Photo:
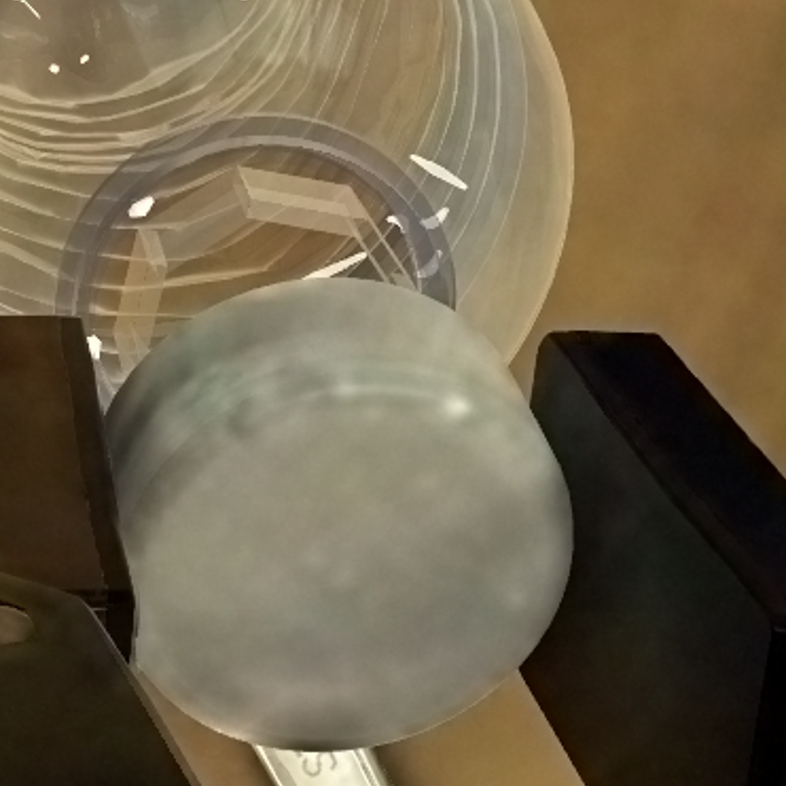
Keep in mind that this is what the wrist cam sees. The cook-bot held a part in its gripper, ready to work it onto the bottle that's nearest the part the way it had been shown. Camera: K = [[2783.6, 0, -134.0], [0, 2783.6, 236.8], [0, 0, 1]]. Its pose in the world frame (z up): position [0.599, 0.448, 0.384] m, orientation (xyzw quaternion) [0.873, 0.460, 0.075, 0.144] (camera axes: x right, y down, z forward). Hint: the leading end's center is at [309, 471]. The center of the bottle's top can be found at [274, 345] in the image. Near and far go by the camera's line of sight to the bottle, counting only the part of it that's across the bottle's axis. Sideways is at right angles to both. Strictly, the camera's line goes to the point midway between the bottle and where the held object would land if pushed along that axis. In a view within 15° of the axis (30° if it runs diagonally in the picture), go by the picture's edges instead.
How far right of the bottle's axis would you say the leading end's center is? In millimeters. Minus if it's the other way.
-0.8
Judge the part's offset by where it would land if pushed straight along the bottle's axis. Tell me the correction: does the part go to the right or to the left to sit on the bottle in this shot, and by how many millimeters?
To the right, 0.8 millimeters
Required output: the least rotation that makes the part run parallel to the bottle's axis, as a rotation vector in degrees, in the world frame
[-5, -10, 0]
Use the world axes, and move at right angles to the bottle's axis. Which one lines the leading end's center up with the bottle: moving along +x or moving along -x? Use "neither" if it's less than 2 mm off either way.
+x
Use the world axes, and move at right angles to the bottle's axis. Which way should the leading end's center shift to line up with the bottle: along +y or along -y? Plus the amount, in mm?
-y, 0.2 mm
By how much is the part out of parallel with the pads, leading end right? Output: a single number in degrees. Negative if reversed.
-1
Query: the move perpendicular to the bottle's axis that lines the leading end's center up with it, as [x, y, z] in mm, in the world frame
[4.8, -0.2, 0.0]
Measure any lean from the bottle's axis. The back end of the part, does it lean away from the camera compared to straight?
Yes
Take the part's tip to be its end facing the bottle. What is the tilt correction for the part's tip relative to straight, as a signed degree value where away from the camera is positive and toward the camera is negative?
+11°
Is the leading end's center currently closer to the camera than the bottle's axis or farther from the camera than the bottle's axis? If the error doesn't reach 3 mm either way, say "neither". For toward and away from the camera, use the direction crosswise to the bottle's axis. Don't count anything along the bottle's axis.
Closer
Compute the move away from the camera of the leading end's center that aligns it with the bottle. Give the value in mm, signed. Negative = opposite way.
4.7
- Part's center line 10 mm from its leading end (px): [338, 572]
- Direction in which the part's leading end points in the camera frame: [-0.03, -0.49, 0.87]
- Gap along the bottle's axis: 31.8 mm
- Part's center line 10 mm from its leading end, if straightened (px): [335, 543]
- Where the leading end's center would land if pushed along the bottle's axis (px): [241, 290]
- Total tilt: 11 degrees
